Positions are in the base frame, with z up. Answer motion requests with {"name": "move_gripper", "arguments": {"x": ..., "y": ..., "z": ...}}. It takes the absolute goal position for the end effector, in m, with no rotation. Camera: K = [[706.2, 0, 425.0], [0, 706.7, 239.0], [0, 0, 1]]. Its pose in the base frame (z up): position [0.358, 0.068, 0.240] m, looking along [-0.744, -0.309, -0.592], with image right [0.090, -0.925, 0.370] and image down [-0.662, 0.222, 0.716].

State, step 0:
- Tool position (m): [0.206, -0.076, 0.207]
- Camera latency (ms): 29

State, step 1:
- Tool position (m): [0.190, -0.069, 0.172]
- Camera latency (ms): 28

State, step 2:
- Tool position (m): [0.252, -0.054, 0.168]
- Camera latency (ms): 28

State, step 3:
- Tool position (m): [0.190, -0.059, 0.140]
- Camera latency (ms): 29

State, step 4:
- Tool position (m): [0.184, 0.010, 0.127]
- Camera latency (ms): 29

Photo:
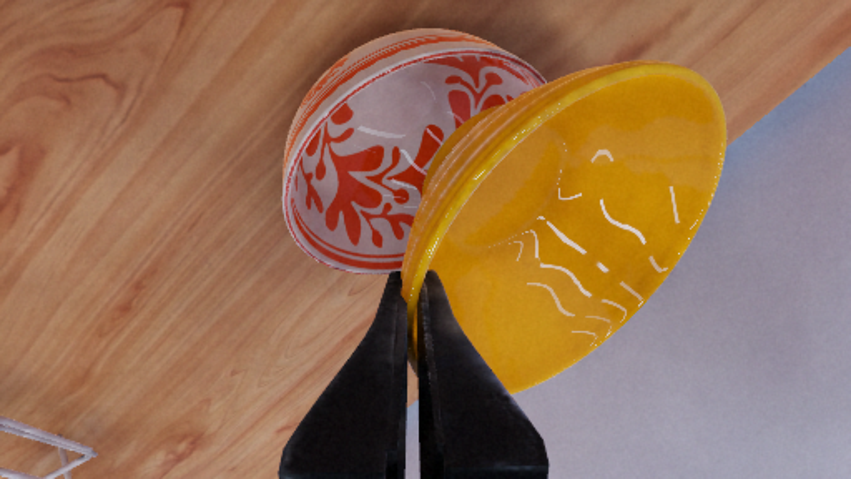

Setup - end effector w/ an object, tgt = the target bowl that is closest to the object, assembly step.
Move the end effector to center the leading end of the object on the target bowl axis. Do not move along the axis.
{"name": "move_gripper", "arguments": {"x": 0.166, "y": 0.022, "z": 0.127}}

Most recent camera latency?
29 ms

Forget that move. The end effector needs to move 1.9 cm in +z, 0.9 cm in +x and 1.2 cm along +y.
{"name": "move_gripper", "arguments": {"x": 0.193, "y": 0.022, "z": 0.146}}
